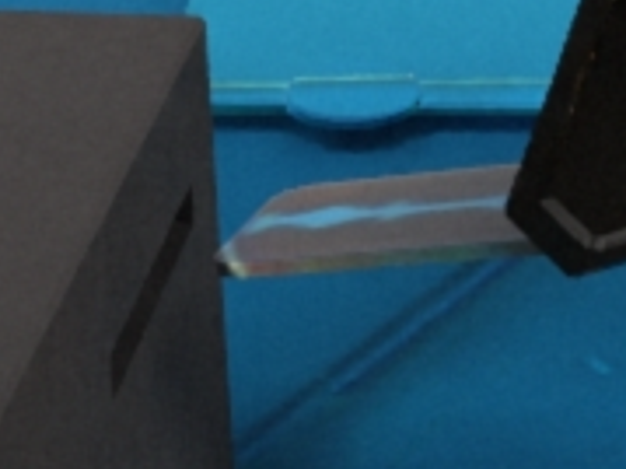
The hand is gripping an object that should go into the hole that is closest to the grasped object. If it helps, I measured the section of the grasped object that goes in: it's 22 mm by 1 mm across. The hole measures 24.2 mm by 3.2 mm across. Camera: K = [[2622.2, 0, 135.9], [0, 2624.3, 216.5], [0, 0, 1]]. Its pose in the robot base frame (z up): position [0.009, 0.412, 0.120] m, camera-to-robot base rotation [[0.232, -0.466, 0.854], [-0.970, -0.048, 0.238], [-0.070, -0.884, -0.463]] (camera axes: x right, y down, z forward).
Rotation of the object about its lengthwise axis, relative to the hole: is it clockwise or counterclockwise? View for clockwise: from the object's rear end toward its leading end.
clockwise
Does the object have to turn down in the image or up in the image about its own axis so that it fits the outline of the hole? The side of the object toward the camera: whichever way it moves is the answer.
down
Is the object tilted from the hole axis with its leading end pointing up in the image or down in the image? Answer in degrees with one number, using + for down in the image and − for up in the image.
7.5
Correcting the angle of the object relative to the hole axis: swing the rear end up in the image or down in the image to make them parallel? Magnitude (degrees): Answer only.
7.5° down
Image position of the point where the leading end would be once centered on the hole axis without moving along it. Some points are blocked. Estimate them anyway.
(251, 291)
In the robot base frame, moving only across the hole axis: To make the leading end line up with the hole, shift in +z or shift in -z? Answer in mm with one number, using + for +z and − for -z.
-5
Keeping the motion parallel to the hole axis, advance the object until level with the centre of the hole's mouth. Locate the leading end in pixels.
(143, 226)
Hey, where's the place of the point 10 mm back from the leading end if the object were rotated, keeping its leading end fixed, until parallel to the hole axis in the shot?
(395, 239)
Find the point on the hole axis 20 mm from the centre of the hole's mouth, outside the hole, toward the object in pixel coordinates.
(450, 302)
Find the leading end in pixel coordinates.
(243, 231)
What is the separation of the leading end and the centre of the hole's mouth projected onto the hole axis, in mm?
7
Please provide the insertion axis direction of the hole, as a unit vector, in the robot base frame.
[0.00, 1.00, 0.00]
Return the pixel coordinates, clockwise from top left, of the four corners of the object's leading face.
(199, 263), (279, 188), (281, 202), (202, 279)
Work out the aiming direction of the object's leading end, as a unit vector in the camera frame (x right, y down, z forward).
[-0.94, 0.09, 0.33]
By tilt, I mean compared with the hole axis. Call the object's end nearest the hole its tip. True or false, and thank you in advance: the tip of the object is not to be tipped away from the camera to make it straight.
True
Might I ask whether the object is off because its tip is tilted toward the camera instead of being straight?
No
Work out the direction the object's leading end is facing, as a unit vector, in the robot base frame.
[0.03, 0.99, -0.16]
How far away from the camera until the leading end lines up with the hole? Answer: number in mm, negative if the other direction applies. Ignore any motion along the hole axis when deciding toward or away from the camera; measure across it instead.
4
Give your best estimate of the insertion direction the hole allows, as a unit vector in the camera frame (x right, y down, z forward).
[-0.97, -0.05, 0.24]
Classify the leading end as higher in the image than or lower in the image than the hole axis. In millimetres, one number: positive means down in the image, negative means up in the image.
-4
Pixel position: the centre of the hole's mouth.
(154, 285)
